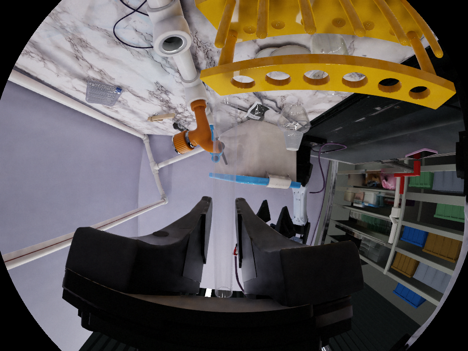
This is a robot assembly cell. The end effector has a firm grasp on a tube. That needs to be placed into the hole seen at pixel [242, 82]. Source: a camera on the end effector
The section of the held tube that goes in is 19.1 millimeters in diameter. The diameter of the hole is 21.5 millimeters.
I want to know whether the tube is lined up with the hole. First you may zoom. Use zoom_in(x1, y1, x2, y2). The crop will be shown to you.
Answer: zoom_in(170, 30, 300, 160)
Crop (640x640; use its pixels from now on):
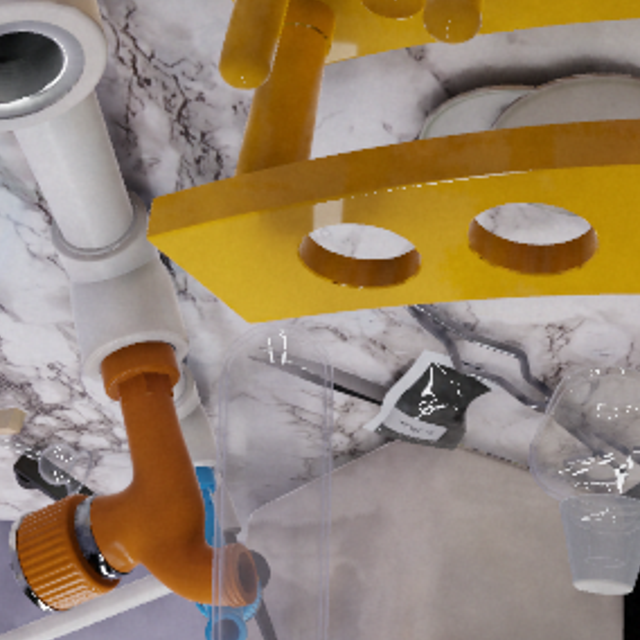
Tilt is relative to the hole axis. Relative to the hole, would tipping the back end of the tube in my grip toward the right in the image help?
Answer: No
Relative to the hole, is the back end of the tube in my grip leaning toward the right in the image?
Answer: Yes
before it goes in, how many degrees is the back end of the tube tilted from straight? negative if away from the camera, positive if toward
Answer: -7°
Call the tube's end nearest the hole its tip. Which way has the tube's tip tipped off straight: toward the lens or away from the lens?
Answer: Toward the lens, by 7°.
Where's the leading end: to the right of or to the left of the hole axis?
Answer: left
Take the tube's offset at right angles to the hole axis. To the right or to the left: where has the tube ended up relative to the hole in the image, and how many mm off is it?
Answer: To the left, 12.5 mm
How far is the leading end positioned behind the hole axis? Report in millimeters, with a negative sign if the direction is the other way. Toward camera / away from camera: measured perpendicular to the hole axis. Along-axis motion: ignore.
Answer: -0.3
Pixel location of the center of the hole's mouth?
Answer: x=359, y=258
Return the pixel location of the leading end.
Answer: x=278, y=325
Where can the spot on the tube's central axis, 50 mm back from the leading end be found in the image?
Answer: x=270, y=608
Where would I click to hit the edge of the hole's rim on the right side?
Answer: x=419, y=267
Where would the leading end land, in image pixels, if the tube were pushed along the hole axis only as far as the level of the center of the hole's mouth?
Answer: x=290, y=248
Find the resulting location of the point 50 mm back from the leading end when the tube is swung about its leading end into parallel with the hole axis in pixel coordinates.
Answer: x=239, y=604
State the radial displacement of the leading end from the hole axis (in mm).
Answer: 12.5 mm
